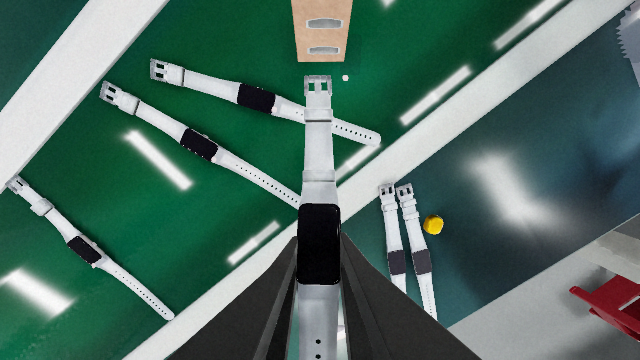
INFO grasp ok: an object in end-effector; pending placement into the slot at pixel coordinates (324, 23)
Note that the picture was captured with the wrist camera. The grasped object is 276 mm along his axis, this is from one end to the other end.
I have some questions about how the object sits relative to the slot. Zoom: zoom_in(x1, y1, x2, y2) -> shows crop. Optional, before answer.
zoom_in(220, 0, 400, 180)
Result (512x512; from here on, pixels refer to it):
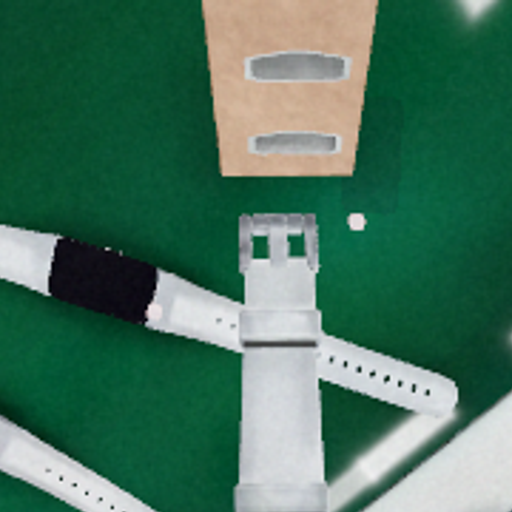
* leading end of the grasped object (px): (277, 214)
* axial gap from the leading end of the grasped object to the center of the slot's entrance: 31 mm

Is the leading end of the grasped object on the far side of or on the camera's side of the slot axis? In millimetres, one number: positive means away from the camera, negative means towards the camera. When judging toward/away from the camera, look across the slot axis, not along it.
16

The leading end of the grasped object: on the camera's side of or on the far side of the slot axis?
far side

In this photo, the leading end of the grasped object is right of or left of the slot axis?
left
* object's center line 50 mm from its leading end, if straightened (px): (282, 380)
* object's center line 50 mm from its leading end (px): (276, 379)
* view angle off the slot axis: 34°

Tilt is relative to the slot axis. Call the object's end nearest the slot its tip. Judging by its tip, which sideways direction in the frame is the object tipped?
Right

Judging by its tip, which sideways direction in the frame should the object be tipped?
Left
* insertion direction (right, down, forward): [-0.03, -0.95, 0.30]
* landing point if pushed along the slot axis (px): (275, 129)
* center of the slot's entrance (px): (297, 66)
